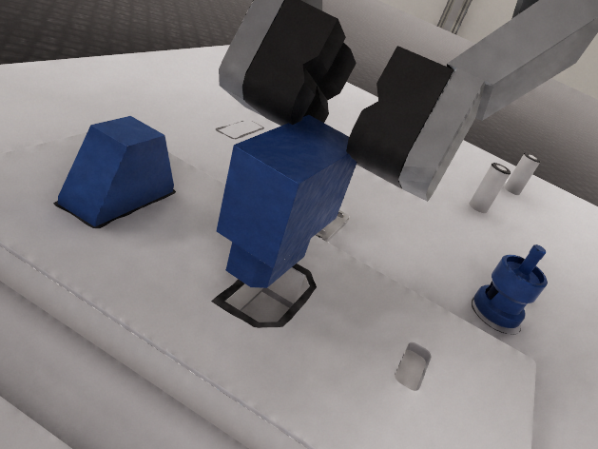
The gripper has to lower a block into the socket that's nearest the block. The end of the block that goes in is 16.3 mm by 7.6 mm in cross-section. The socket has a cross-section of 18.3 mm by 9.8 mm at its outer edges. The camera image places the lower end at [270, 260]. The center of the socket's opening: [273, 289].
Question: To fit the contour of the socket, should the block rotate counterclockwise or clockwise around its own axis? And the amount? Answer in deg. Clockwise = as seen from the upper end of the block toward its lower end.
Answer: counterclockwise, 4 deg
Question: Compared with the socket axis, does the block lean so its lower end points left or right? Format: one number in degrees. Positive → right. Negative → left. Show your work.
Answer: Lower end at [270, 260]
20 mm back along its center line: [297, 170]
If it were straight, that would be at [302, 168]
The difference has a component of 4.7 px left
At about 6.19 px/mm, that's 4.7 / 6.19 = 0.8 mm
Its upper end leans asin(0.8 / 20) = 2° that way, so its lower end points right
=> 2
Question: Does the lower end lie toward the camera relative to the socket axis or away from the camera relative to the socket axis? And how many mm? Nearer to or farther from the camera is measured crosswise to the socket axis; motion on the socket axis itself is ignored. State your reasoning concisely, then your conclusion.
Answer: Lower end at [270, 260], socket at [273, 289]
Gap along the axis ≈ 4.9 mm
Pushed straight in, it lands at [263, 280]
Its miss has a component of 5.0 px away from the camera
Scale that way ≈ 3.42 px/mm
Offset = 5.0 / 3.42 = 1.5 mm
=> away, 1.5 mm
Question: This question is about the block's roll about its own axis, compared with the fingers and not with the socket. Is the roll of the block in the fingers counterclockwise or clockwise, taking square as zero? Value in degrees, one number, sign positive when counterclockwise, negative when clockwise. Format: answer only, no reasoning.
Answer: -3
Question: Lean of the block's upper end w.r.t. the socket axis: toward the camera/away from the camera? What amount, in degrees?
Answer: toward, 4 deg
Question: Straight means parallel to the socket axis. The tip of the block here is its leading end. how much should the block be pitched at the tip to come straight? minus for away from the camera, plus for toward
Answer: +4°
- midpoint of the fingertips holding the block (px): [322, 152]
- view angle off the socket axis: 50 deg
